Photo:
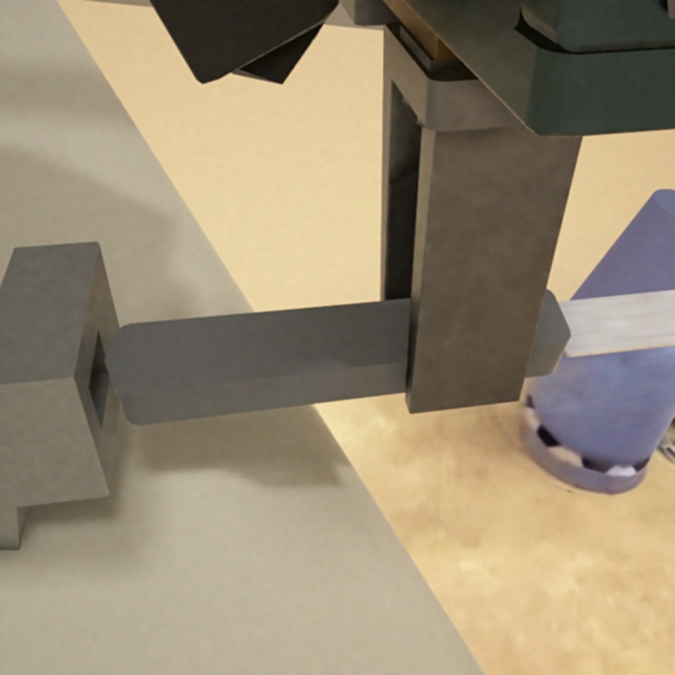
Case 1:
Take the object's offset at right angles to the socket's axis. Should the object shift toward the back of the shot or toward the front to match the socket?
Toward the back
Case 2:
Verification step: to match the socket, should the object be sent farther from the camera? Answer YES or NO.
YES
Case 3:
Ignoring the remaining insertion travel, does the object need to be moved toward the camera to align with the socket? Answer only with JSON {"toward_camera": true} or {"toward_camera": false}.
{"toward_camera": false}
